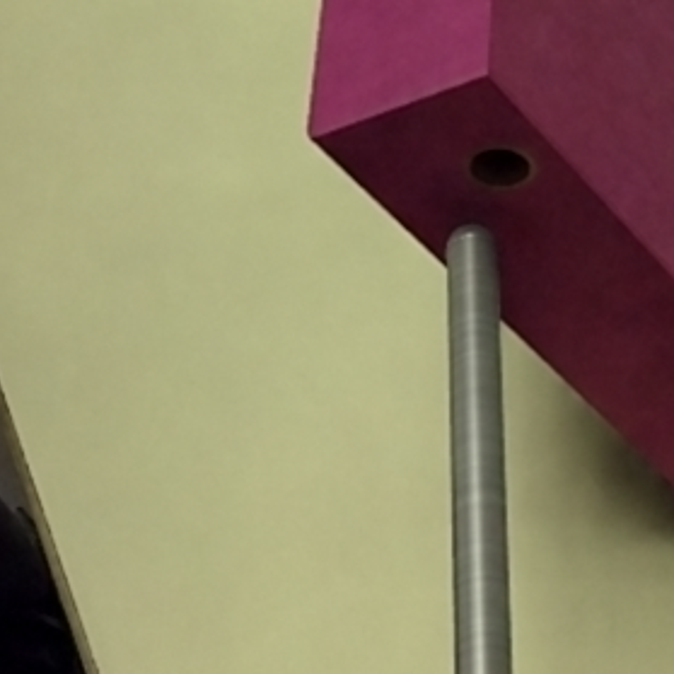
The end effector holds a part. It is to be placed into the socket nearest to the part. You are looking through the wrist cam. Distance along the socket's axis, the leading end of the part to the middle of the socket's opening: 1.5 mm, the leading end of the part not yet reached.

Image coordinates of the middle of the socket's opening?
(499, 167)
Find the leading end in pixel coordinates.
(471, 229)
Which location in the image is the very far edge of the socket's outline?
(498, 186)
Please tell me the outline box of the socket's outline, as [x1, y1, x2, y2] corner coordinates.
[469, 149, 530, 186]
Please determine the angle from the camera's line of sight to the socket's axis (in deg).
52°
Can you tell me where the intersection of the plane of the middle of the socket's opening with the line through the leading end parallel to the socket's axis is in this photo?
(472, 215)
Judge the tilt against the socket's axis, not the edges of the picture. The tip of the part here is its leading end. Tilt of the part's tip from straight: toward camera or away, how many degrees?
Away, 2°
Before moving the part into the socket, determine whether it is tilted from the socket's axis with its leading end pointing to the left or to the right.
Left
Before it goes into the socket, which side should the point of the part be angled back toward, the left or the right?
It should be angled back toward the right.
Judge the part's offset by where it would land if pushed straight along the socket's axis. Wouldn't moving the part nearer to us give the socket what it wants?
Yes
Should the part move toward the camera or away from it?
toward
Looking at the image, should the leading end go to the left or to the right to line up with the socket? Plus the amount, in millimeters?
Right, 2 mm
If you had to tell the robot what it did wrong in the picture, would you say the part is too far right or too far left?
I'd say it's too far left.
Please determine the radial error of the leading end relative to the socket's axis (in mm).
7 mm
